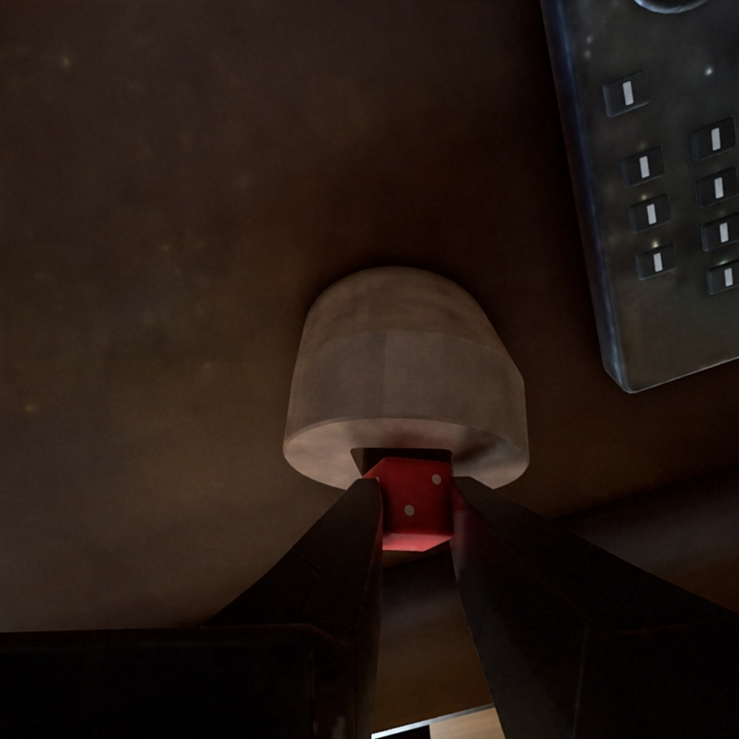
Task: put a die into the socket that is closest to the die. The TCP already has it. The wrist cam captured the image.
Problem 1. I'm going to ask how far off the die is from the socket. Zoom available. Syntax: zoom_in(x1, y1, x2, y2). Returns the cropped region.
zoom_in(300, 430, 490, 620)
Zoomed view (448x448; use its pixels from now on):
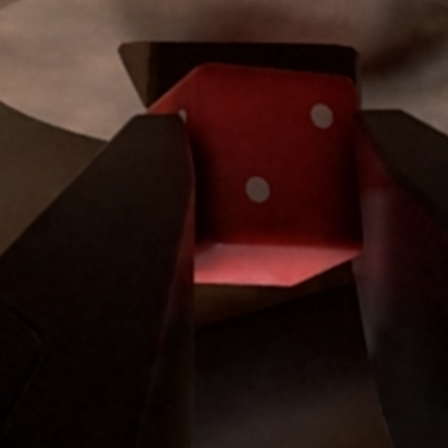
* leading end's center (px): x=244, y=91
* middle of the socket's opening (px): x=244, y=82
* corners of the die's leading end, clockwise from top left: x=134, y=112, x=199, y=54, x=362, y=70, x=283, y=124
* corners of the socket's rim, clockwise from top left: x=111, y=40, x=360, y=43, x=362, y=119, x=148, y=115
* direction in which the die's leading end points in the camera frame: [-0.04, -0.87, 0.48]
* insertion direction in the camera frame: [0.06, -0.88, 0.47]
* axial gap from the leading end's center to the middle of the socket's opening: 0.0009 m
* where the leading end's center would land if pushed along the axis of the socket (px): x=245, y=81

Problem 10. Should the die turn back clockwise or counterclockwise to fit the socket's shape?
counterclockwise

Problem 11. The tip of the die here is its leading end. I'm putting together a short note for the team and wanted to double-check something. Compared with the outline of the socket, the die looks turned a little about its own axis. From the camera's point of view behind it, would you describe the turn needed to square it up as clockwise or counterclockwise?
Counterclockwise

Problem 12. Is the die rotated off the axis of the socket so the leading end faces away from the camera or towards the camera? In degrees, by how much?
away, 1°

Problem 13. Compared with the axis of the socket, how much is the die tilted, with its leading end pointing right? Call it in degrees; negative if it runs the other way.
-6

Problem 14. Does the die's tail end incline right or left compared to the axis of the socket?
right

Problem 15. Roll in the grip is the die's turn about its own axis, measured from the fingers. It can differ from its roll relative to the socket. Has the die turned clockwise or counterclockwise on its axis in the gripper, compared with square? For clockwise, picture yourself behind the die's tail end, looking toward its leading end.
clockwise

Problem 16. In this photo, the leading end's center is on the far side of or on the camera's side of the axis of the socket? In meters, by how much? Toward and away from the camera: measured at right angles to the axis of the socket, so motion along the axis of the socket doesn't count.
camera's side, 0.0004 m

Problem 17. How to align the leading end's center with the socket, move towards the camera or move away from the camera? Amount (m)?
away, 0.0004 m
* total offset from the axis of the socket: 0.0004 m
